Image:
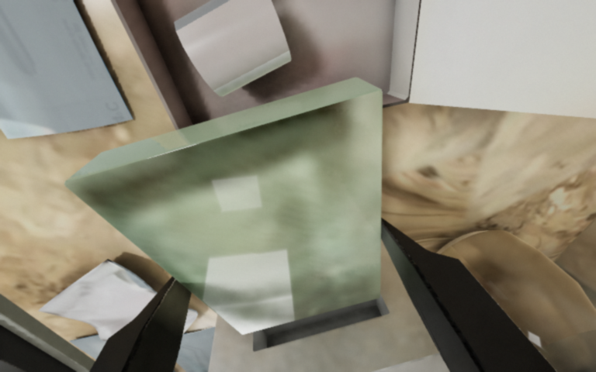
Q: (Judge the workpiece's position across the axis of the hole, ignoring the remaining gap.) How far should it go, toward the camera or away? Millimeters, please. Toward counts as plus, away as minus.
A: +3.2 mm

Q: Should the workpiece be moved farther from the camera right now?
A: No

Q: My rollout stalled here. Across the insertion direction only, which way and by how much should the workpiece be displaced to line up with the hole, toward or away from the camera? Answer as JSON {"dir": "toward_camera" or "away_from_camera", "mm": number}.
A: {"dir": "toward_camera", "mm": 3.2}

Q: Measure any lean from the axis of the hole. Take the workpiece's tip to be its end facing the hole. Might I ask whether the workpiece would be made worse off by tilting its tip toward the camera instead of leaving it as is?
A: No

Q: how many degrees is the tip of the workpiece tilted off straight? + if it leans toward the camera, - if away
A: -4°

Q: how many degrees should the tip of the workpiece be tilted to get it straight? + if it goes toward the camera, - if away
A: +4°

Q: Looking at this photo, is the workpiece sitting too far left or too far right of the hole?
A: It's sitting too far left.
